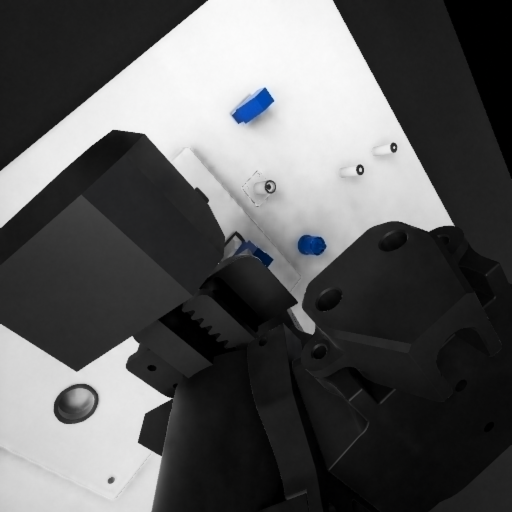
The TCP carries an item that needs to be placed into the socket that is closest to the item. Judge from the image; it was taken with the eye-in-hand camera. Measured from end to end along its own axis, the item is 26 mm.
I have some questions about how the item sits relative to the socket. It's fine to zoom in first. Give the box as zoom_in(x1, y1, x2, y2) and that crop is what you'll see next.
zoom_in(210, 210, 310, 310)
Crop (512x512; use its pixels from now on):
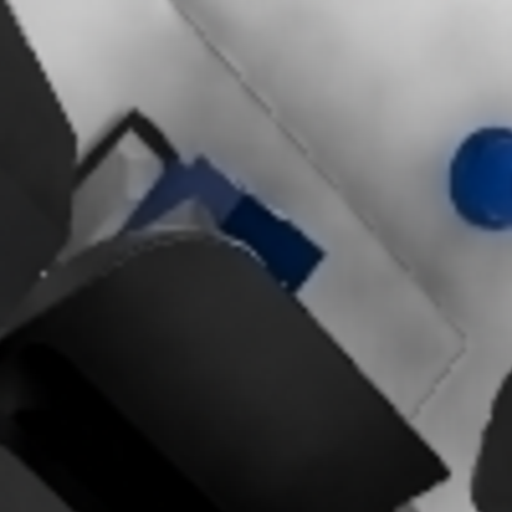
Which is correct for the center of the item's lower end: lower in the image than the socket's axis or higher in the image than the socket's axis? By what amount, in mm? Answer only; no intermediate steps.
1.3 mm lower
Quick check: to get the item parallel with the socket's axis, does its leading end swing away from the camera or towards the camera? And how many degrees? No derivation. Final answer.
7 deg towards
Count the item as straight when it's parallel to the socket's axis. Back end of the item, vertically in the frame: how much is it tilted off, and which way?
14°, down
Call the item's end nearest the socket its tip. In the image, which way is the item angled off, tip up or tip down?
Tip up
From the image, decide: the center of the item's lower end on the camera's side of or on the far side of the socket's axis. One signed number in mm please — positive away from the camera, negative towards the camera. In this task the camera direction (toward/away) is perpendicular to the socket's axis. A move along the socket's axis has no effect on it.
4.0
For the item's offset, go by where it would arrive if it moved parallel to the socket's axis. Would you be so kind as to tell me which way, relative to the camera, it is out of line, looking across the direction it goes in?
Away from the camera
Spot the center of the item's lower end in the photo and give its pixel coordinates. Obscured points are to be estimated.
(159,228)
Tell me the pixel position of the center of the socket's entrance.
(110,209)
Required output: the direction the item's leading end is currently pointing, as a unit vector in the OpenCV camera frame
[-0.33, -0.30, 0.90]
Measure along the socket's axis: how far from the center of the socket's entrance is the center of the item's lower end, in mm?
6.1 mm
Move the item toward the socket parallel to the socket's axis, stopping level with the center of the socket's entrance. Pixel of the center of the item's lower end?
(137,224)
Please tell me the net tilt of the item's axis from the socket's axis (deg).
16
